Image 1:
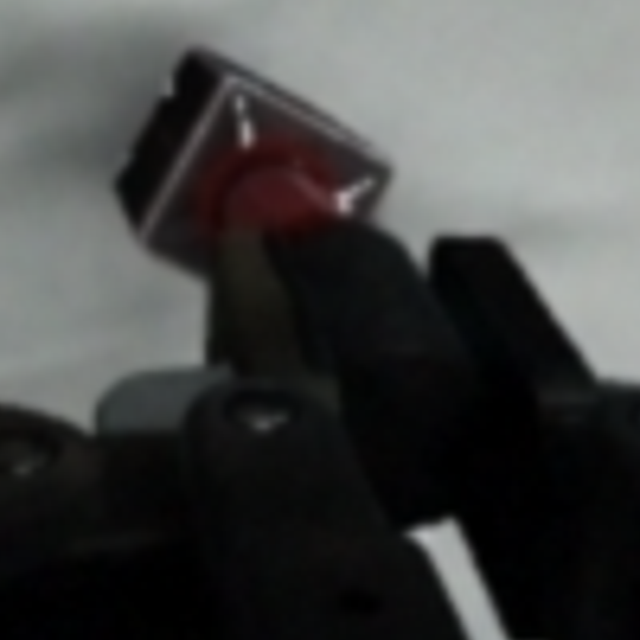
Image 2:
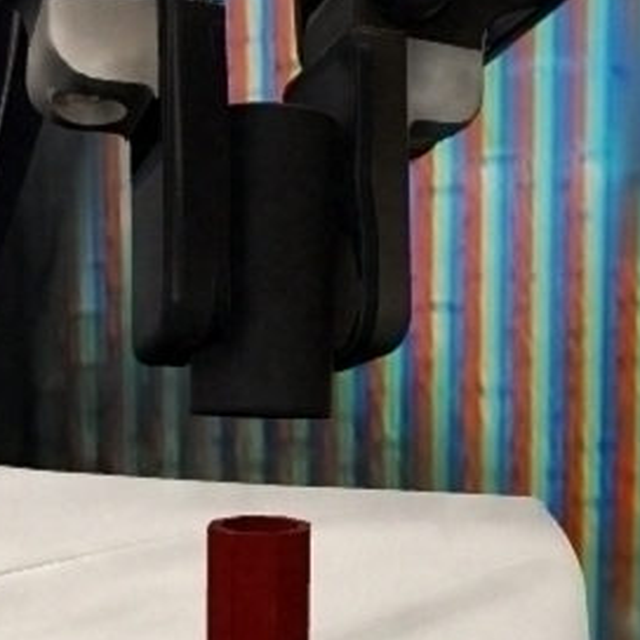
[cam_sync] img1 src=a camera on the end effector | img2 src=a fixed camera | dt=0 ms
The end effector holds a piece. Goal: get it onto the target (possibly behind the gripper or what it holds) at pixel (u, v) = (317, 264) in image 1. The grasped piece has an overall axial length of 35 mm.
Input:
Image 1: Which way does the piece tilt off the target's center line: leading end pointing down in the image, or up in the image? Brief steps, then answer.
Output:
Leading end at [341, 296]
30 mm back along its center line: [391, 418]
If it were straight, that would be at [417, 381]
The difference has a component of 36.9 px down in the image
At about 11.28 px/mm, that's 36.9 / 11.28 = 3.3 mm
Its rear end leans asin(3.3 / 30) = 6° that way, so its leading end points up in the image
So: up
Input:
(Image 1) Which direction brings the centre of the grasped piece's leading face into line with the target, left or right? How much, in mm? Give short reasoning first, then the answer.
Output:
Leading end at [341, 296], target at [317, 264]
Gap along the axis ≈ 12.7 mm
Pushed straight on, it lands at [316, 267]
Its miss has a component of 1.4 px left
Scale that way ≈ 8.86 px/mm
Offset = 1.4 / 8.86 = 0.2 mm
So: right, 0.2 mm
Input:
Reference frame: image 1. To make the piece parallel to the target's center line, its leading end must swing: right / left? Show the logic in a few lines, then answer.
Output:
Leading end at [341, 296]
30 mm back along its center line: [391, 418]
If it were straight, that would be at [417, 381]
The difference has a component of 24.9 px left
At about 11.36 px/mm, that's 24.9 / 11.36 = 2.2 mm
Its rear end leans asin(2.2 / 30) = 4° that way, so its leading end points right
So: left
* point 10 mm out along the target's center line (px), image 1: [337, 286]
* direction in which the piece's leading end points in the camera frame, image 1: [0.02, -0.18, 0.98]
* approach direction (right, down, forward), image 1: [-0.06, -0.07, 1.00]
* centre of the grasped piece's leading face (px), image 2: [260, 416]
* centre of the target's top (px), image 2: [260, 524]
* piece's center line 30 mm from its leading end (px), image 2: [267, 163]
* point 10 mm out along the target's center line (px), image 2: [259, 439]
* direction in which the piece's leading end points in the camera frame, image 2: [-0.03, 1.00, -0.05]
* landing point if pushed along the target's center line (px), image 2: [260, 523]
